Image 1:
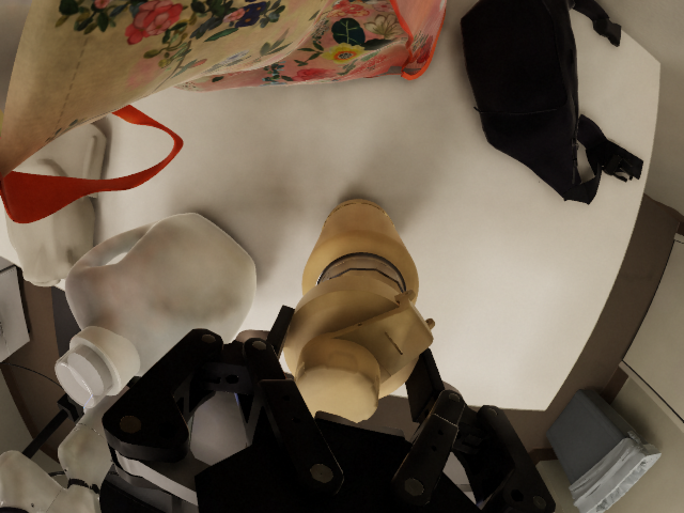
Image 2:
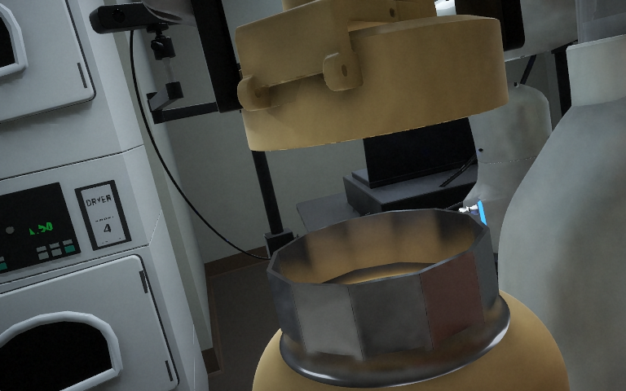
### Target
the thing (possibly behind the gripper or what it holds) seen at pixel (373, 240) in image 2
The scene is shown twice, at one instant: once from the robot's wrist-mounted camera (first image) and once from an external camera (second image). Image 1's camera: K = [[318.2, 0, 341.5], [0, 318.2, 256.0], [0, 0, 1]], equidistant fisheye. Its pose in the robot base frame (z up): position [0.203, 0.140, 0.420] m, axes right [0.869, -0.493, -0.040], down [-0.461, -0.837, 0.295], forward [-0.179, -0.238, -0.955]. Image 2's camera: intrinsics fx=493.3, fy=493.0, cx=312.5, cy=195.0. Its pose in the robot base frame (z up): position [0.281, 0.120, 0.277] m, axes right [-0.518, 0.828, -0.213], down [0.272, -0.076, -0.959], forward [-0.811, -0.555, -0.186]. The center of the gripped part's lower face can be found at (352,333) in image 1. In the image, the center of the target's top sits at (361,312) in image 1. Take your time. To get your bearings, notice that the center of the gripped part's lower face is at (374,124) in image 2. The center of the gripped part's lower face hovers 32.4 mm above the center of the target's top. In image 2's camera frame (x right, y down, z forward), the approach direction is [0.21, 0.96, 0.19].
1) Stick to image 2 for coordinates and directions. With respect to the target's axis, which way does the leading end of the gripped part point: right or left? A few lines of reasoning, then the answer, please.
Leading end at (374,124)
30 mm back along its center line: (355,11)
If it were straight, that would be at (352,12)
The difference has a component of 3.1 px right
At about 3.86 px/mm, that's 3.1 / 3.86 = 0.8 mm
Its back end leans asin(0.8 / 30) = 2° that way, so its leading end points left
So: left
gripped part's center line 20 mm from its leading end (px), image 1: (351,353)
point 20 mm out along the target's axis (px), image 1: (361,328)
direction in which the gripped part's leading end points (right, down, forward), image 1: [0.06, -0.28, 0.96]
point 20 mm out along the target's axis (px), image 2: (359,173)
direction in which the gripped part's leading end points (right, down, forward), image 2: [0.19, 0.96, 0.19]
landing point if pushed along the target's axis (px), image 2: (395,236)
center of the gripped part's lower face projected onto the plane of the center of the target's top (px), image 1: (353,307)

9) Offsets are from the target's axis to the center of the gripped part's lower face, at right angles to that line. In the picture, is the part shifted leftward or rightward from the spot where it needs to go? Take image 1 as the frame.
It's shifted leftward.

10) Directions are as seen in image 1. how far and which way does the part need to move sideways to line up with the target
5.4 mm right
